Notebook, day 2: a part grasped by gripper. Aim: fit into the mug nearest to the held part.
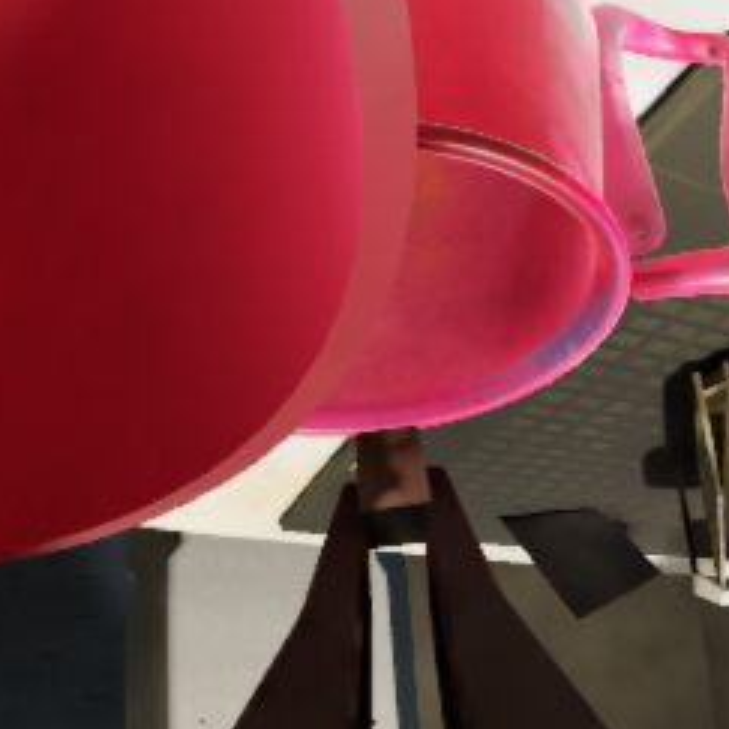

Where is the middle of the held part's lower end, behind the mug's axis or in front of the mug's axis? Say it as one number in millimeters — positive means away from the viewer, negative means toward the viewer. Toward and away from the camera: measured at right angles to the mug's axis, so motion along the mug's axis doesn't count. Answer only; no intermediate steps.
5.3
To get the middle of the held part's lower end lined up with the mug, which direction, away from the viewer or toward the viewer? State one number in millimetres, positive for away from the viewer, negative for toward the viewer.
-5.3
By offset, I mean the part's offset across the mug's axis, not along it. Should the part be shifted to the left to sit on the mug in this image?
Yes
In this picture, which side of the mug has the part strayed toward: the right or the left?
It has strayed toward the right.
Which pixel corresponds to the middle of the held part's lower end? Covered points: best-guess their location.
[387, 452]
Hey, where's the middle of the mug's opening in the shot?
[350, 319]
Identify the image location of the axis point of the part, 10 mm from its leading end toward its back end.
[391, 508]
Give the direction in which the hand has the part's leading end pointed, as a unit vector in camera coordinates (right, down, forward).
[-0.09, -0.92, 0.39]
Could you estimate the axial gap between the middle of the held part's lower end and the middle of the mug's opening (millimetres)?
22.4
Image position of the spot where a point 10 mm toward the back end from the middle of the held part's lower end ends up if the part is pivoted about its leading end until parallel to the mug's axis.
[391, 509]
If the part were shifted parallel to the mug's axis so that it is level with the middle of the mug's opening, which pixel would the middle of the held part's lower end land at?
[379, 333]
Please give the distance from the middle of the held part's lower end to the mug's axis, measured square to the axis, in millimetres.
7.2
